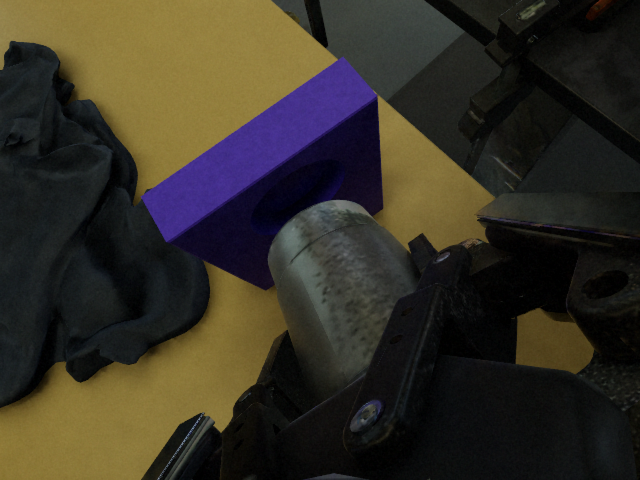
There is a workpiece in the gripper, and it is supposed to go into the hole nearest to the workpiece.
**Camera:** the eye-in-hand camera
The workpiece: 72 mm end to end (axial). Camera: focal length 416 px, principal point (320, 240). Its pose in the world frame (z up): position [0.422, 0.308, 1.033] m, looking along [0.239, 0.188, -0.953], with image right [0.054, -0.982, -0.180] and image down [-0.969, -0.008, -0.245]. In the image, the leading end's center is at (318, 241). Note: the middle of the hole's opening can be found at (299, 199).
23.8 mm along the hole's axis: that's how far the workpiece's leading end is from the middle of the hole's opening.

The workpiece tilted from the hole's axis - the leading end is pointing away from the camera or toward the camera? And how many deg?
away, 18 degrees

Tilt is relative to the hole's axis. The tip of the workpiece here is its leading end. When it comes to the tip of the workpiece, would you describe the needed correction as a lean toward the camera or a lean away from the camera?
Toward

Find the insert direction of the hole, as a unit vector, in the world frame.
[0.80, 0.60, 0.00]

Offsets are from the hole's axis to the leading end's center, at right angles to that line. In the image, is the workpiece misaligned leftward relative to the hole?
Yes

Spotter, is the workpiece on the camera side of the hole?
Yes

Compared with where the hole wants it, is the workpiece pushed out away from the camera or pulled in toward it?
Pulled in

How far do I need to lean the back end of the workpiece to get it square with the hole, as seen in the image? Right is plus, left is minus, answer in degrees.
2°

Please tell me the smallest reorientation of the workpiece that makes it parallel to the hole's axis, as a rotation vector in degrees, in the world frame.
[11, -14, 2]
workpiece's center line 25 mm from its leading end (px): (346, 285)
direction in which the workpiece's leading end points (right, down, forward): [-0.43, -0.69, 0.58]
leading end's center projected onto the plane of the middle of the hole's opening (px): (289, 200)
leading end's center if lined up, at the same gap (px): (327, 240)
